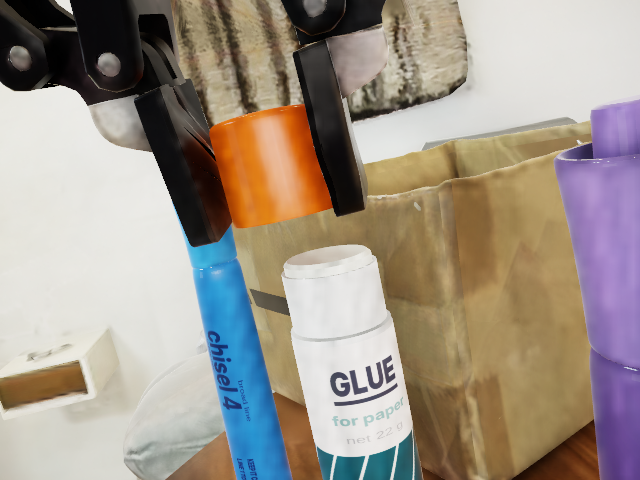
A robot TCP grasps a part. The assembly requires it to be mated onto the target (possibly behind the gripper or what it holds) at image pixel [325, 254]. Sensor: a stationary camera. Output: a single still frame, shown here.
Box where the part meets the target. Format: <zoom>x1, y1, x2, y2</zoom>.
<zoom>190, 50, 460, 320</zoom>
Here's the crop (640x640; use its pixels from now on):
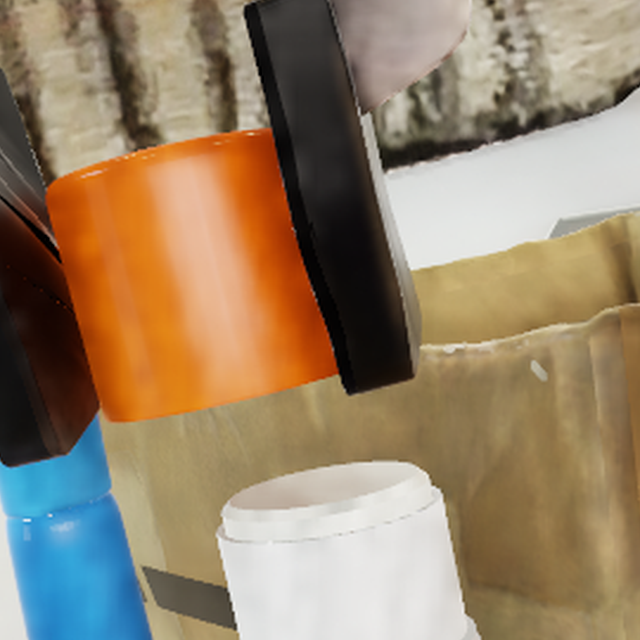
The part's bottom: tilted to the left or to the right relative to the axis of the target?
right
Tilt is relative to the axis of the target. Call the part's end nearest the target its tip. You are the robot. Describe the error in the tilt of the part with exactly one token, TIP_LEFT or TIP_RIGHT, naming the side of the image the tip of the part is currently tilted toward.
TIP_RIGHT
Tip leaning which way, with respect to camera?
Toward the camera.
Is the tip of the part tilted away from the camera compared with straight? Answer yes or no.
no
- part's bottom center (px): (232, 392)
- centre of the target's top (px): (321, 483)
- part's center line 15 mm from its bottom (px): (199, 253)
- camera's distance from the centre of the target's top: 14.3 cm
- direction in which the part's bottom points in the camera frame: [0.22, 0.97, 0.13]
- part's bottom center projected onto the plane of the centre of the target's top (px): (254, 498)
